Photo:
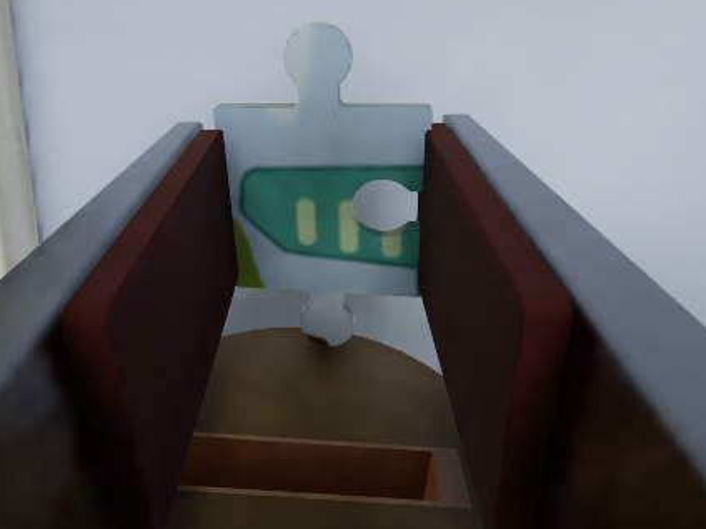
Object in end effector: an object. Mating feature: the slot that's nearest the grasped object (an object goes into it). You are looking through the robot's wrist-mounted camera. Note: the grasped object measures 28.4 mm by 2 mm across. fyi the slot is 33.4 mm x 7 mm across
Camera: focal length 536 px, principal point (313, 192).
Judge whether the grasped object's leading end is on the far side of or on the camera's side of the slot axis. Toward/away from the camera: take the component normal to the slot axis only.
Far side

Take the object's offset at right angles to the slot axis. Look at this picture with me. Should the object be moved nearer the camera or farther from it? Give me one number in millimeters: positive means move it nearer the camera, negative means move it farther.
+23.1 mm

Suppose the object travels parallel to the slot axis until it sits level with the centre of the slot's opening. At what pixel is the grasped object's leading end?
(328, 344)

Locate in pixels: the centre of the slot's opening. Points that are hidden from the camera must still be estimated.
(298, 466)

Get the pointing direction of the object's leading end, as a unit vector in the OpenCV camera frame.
[0.04, 0.91, 0.42]

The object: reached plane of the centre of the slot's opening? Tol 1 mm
Yes

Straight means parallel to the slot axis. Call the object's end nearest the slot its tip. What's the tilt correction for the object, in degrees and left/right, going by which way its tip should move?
5° left

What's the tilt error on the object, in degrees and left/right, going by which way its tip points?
5° right

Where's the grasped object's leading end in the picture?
(328, 342)

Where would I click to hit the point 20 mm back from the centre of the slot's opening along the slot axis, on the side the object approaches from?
(305, 329)

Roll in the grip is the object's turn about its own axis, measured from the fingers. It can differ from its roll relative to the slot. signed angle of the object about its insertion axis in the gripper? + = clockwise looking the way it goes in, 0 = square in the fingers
+7°

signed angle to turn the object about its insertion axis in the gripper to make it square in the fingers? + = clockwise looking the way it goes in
-7°

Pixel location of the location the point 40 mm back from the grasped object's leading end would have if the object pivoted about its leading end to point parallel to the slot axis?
(346, 93)

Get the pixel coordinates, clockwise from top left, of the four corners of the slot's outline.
(167, 434), (432, 451), (442, 501), (150, 483)

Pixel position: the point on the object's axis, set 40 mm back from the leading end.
(319, 95)

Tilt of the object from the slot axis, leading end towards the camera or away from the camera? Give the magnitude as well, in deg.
Away, 2 degrees

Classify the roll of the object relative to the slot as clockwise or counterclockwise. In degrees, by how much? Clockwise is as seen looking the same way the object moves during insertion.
Clockwise, 7 degrees

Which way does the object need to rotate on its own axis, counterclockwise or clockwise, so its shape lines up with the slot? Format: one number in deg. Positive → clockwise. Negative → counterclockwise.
-7

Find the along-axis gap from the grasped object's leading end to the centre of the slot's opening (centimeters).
0.04 cm

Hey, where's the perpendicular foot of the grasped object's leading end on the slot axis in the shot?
(298, 464)

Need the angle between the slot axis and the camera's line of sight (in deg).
40 degrees
